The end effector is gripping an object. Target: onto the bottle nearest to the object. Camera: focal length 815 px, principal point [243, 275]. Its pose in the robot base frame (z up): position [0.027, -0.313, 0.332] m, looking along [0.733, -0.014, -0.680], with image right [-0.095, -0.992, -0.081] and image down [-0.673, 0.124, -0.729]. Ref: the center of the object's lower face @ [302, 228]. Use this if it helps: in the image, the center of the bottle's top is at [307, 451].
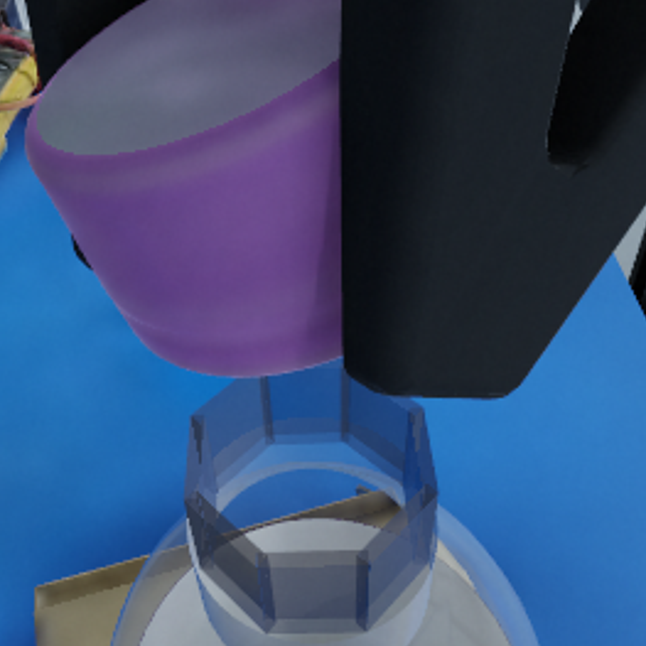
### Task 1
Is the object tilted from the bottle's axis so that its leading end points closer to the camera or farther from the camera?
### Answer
Closer
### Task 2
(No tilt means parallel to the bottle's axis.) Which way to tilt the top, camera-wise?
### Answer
Toward the camera.
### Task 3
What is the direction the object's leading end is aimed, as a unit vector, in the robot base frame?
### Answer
[-0.09, -0.30, -0.95]
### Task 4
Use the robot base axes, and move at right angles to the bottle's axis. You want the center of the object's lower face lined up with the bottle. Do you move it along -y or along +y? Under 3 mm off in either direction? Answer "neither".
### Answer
neither
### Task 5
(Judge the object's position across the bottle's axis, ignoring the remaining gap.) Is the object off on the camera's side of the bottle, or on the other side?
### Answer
the other side
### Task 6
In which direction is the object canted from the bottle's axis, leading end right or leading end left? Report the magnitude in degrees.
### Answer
18.2 deg right
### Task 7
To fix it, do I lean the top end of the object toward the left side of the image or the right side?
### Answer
Right side
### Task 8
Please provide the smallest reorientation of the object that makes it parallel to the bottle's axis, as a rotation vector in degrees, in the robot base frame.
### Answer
[18, -5, 0]
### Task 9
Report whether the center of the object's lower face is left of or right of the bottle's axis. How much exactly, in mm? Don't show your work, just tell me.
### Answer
0.4 mm right
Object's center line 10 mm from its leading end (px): [253, 121]
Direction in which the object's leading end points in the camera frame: [0.39, 0.71, 0.58]
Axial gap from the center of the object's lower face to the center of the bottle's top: 24.8 mm
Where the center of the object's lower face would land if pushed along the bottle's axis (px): [310, 423]
